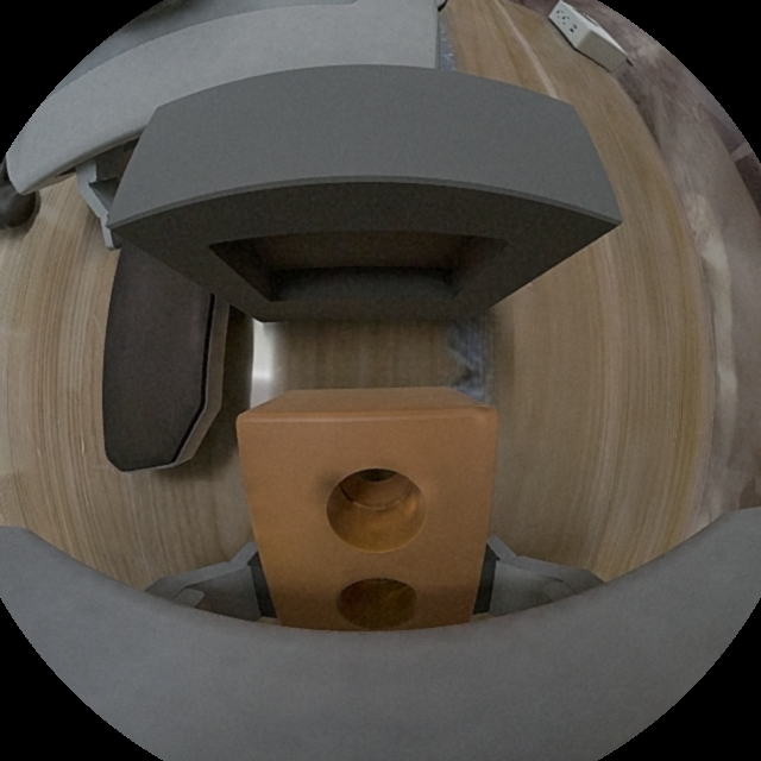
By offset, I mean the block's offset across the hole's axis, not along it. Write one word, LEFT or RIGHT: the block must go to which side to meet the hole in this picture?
LEFT
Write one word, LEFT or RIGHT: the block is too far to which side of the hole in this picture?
RIGHT
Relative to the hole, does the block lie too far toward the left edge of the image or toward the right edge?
It lies too far toward the right edge.
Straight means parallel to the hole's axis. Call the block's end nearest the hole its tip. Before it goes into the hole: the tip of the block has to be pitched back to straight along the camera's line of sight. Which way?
Away from the lens
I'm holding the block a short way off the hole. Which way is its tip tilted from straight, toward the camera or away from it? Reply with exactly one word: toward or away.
toward
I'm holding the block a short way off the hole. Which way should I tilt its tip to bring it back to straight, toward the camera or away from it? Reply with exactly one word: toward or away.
away
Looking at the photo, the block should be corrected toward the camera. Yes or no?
Yes
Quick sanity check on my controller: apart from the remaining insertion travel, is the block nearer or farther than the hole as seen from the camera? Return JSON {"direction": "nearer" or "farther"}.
{"direction": "farther"}
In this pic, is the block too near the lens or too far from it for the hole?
Too far
